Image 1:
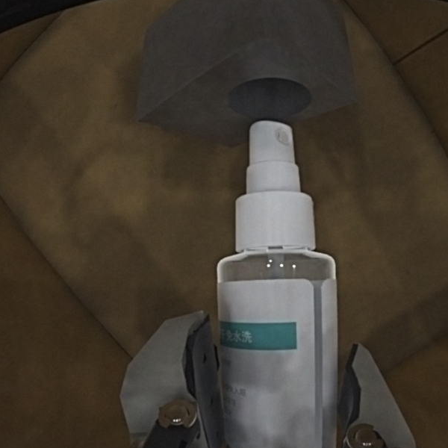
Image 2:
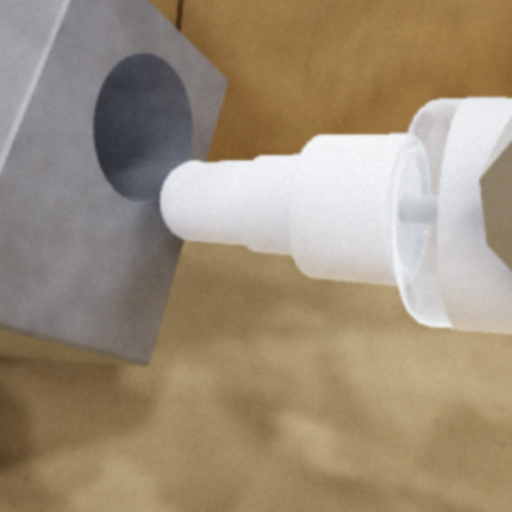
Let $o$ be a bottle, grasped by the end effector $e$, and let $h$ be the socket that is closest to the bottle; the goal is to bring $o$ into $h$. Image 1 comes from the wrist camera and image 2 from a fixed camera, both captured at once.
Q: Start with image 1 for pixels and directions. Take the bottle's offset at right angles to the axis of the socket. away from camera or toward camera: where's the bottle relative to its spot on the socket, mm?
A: away from camera, 14.8 mm
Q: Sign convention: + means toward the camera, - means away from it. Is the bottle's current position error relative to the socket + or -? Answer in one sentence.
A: The error is -.
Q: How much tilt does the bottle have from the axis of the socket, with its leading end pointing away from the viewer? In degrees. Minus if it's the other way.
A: -1
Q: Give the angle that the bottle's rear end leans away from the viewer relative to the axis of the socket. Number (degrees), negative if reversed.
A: 1
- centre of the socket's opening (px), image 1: (269, 100)
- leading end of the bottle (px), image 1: (270, 127)
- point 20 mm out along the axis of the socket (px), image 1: (271, 155)
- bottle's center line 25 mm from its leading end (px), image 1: (273, 193)
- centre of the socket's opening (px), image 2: (147, 127)
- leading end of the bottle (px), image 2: (183, 200)
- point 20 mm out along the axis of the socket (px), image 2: (248, 128)
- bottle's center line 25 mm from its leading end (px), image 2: (307, 205)
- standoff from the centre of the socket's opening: 3.0 mm
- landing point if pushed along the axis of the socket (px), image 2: (168, 199)
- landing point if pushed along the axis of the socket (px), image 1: (270, 120)
